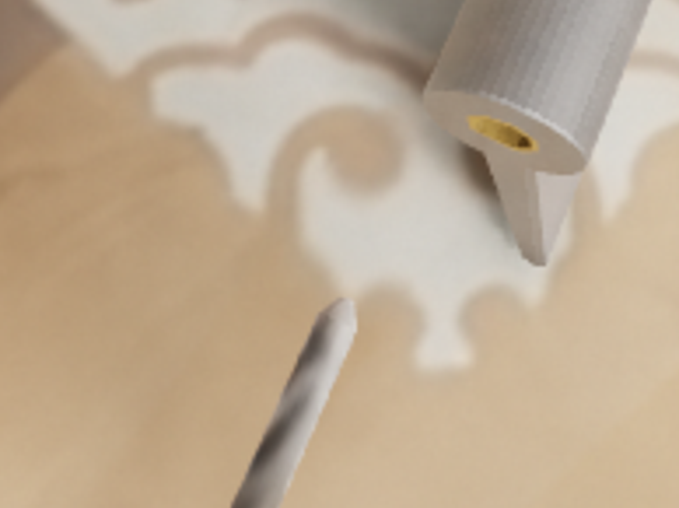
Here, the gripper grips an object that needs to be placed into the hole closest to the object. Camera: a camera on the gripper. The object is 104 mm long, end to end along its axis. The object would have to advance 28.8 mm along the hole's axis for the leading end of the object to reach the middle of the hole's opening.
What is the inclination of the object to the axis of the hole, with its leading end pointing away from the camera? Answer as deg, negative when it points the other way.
-3

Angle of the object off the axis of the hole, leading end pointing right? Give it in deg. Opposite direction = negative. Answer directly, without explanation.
0

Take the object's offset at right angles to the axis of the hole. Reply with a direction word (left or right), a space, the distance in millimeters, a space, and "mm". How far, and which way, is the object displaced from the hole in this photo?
left 9.8 mm

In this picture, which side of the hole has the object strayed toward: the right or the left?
It has strayed toward the left.

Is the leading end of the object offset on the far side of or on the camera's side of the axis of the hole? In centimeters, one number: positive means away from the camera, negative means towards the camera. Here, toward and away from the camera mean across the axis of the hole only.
-0.23

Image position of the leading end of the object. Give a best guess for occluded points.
(347, 299)

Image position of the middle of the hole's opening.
(502, 134)

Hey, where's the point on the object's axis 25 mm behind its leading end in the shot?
(261, 494)

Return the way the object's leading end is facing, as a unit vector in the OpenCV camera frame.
[0.42, -0.86, 0.28]

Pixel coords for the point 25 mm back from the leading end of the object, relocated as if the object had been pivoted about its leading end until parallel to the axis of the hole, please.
(260, 494)

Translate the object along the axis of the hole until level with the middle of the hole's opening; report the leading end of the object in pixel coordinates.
(436, 99)

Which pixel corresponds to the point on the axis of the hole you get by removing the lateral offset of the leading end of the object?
(417, 335)
